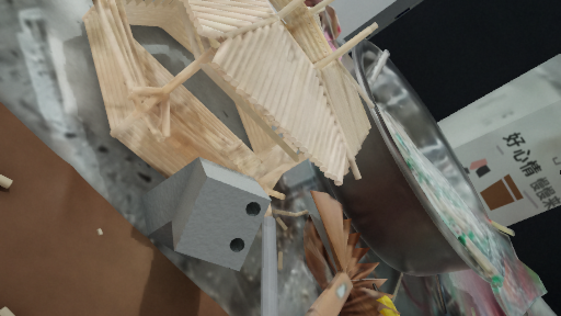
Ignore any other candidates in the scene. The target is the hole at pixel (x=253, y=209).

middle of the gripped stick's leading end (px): (268, 221)
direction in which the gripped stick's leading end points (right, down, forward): [-0.03, -0.46, 0.89]
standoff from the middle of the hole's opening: 1.3 mm
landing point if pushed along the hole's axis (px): (268, 220)
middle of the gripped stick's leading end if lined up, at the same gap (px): (253, 209)
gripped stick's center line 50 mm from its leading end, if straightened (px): (296, 262)
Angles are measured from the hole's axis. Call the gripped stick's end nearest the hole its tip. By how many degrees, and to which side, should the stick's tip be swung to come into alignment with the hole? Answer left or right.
13 degrees, left
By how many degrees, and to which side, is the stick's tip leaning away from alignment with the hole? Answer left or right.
13 degrees, right
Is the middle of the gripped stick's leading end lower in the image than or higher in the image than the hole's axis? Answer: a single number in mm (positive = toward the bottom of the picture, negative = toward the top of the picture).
6.9
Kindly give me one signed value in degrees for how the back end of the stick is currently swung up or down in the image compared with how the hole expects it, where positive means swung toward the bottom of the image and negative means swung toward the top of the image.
+15°
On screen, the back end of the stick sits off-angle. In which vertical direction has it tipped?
Down
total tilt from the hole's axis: 19°
